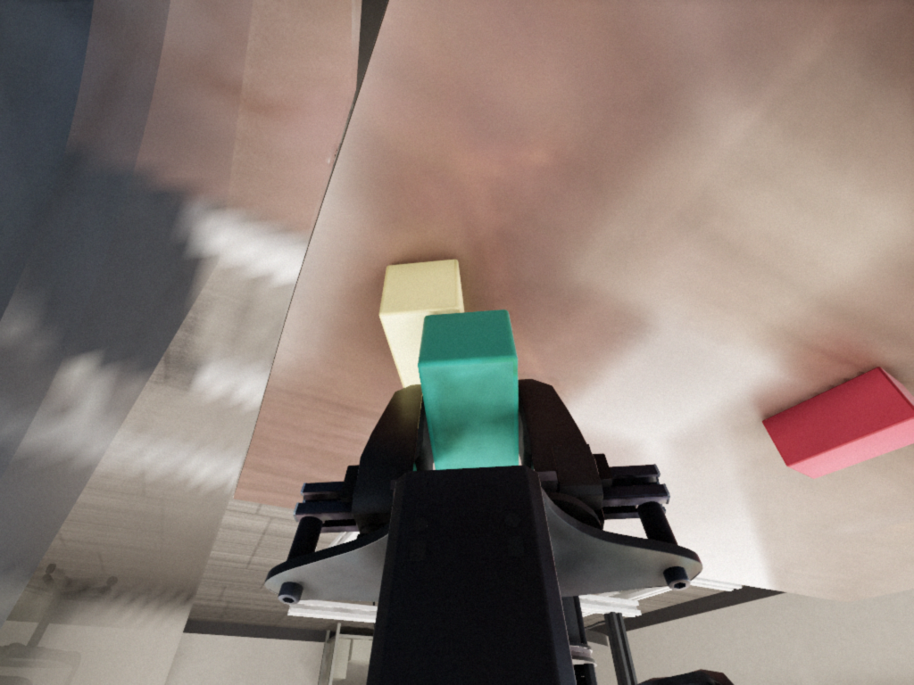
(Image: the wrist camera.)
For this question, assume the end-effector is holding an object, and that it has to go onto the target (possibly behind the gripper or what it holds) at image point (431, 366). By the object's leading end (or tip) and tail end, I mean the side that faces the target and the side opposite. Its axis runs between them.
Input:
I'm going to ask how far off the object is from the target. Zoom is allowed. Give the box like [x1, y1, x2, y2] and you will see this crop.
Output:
[320, 160, 620, 460]
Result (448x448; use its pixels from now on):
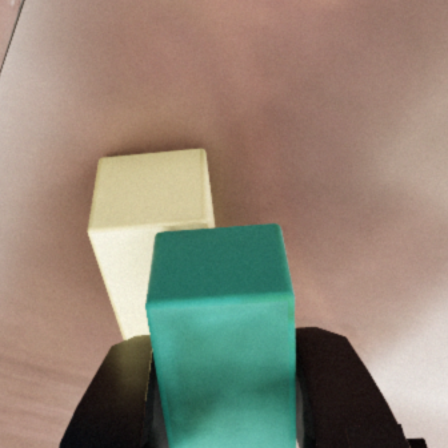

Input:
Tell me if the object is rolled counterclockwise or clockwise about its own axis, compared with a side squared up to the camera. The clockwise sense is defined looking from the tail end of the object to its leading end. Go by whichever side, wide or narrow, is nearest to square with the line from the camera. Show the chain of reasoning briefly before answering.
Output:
Across its leading end, its midline runs from [169, 333] to [283, 325]
Square to the camera, that would run from [168, 331] to [283, 326]
So it's rolled about 2° counterclockwise
Final answer: Counterclockwise

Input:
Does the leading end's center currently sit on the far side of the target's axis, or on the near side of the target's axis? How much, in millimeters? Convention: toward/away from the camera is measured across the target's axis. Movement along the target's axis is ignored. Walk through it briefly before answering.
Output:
Leading end at [226, 329], target at [166, 308]
Gap along the axis ≈ 9.0 mm
Pushed straight on, it lands at [224, 302]
Its miss has a component of 6.5 px to the near side
Scale that way ≈ 2.41 px/mm
Offset = 6.5 / 2.41 = 2.7 mm
Final answer: Near side, 2.7 mm

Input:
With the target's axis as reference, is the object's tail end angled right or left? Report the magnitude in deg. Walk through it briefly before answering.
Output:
Leading end at [226, 329]
20 mm back along its center line: [228, 384]
If it were straight, that would be at [228, 397]
The difference has a component of 0.9 px left
At about 4.34 px/mm, that's 0.9 / 4.34 = 0.2 mm
Its tail end leans asin(0.2 / 20) = 1° that way, so its leading end points right
Final answer: Left, 1 degree

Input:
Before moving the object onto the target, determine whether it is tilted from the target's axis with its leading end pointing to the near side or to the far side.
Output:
Far side
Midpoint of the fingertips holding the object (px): [227, 355]
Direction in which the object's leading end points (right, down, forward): [0.00, -0.55, 0.83]
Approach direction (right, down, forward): [-0.01, -0.74, 0.68]
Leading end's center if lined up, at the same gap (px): [165, 335]
